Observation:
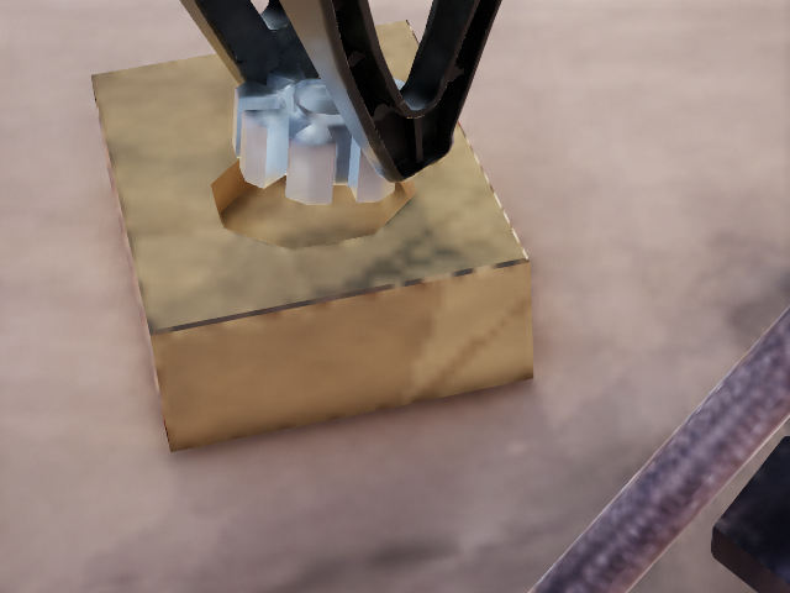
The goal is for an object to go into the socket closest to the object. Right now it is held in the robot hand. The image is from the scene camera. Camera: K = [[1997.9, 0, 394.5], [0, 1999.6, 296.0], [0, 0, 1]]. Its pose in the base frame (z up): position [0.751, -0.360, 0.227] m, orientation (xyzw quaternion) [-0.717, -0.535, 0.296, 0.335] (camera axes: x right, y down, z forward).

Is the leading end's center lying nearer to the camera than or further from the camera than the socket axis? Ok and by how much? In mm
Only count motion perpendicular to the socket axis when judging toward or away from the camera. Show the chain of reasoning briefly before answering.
Leading end at [325, 161], socket at [312, 188]
Gap along the axis ≈ 10.4 mm
Pushed straight in, it lands at [330, 211]
Its miss has a component of 24.5 px nearer to the camera
Scale that way ≈ 3.14 px/mm
Offset = 24.5 / 3.14 = 7.8 mm
Final answer: nearer, 7.8 mm
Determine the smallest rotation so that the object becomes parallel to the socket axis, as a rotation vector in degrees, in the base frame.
[9, 3, 0]
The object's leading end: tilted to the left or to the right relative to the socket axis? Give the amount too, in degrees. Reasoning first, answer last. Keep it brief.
Leading end at [325, 161]
10 mm back along its center line: [328, 110]
If it were straight, that would be at [319, 112]
The difference has a component of 8.9 px to the right
At about 5.86 px/mm, that's 8.9 / 5.86 = 1.5 mm
Its top leans asin(1.5 / 10) = 9° that way, so its leading end points to the left
Final answer: left, 9 deg
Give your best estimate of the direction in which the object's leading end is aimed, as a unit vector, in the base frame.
[0.05, -0.16, -0.99]
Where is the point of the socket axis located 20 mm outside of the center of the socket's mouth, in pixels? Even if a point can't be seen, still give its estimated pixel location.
[302, 92]
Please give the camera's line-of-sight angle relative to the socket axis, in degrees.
56 deg
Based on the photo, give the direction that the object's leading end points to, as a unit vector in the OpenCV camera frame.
[-0.08, 0.85, 0.53]
